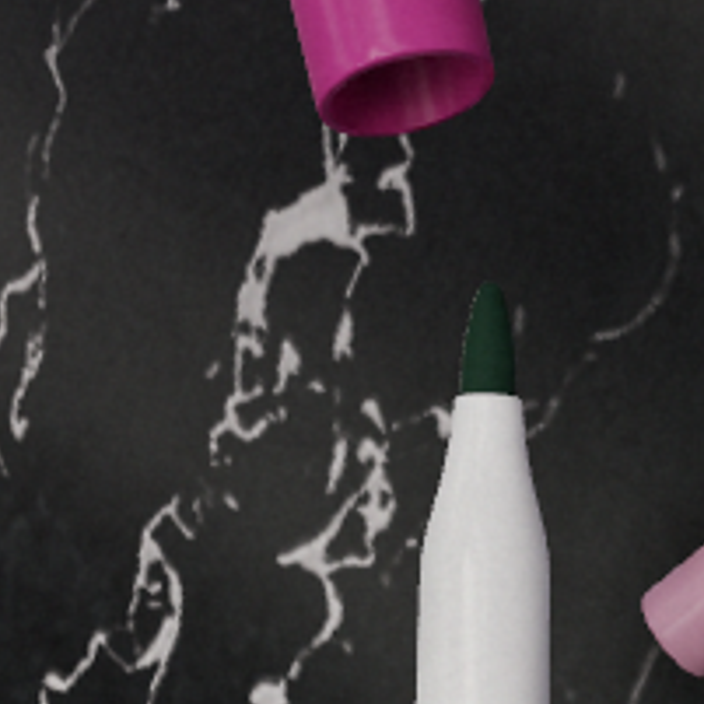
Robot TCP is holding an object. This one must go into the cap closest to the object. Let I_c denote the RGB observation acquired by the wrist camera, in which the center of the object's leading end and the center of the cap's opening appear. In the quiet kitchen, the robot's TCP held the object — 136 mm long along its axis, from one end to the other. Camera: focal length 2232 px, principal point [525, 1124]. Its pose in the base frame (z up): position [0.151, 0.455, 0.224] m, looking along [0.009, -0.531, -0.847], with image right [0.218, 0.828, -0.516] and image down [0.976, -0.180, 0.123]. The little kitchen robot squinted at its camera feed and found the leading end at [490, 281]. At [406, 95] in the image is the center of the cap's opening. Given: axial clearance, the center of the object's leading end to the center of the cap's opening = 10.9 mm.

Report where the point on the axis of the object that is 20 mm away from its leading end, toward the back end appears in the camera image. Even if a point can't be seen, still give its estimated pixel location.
[484, 619]

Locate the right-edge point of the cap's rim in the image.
[483, 75]

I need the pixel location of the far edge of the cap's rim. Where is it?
[415, 127]

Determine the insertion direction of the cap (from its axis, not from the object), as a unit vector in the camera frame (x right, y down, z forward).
[-0.22, -0.97, -0.02]

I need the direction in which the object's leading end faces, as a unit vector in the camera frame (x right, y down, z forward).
[0.02, -0.99, -0.16]

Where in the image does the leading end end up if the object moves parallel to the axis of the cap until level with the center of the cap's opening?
[450, 104]

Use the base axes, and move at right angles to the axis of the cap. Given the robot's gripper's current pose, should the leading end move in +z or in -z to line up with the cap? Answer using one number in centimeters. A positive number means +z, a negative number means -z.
0.3

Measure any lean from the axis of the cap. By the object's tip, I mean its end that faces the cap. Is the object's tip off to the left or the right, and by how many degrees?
The right, 14.6°

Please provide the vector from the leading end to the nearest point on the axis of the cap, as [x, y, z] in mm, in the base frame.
[0.0, -0.8, 3.5]

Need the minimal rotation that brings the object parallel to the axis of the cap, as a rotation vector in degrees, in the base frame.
[0, 1, 16]

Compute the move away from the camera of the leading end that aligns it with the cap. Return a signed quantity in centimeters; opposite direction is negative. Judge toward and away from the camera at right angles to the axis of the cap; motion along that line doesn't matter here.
-0.3

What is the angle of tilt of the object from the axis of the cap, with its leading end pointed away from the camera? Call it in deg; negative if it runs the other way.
-7.2

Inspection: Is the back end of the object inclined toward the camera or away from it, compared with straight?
The back end is inclined 7.2° away from the camera.
